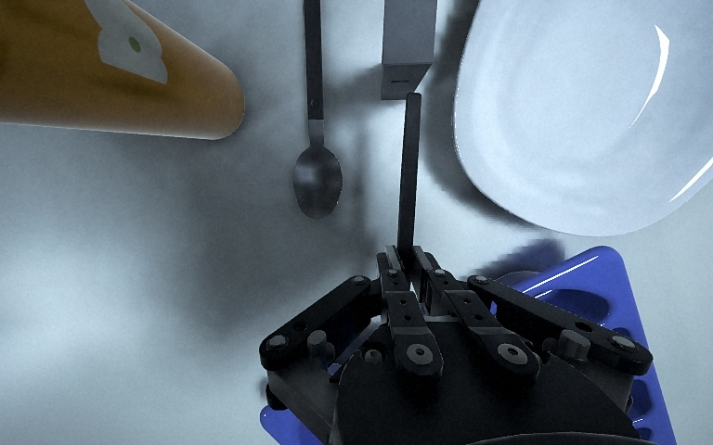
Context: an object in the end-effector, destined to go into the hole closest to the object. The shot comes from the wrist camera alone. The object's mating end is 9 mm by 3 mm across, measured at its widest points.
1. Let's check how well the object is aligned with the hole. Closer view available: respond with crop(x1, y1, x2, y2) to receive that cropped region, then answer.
crop(360, 60, 460, 160)
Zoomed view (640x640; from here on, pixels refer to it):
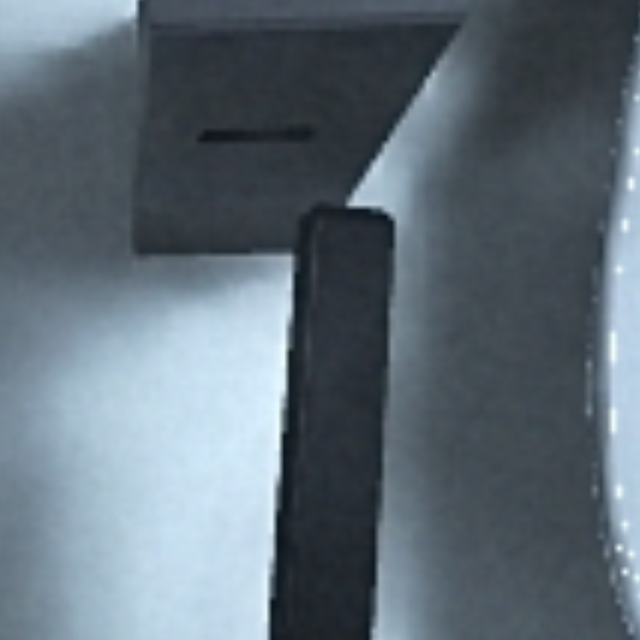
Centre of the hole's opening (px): (258, 135)
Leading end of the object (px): (347, 207)
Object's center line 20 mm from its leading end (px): (332, 450)
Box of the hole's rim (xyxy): [198, 126, 321, 143]
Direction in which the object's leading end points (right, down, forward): [0.00, -0.96, -0.28]
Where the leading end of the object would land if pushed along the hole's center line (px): (352, 120)
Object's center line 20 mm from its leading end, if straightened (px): (334, 451)
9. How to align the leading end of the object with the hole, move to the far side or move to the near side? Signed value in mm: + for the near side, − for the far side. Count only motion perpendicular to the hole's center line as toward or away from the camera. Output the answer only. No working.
-2.9
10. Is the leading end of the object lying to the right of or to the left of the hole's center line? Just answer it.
Right
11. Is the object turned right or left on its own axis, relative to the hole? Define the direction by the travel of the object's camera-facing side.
Right
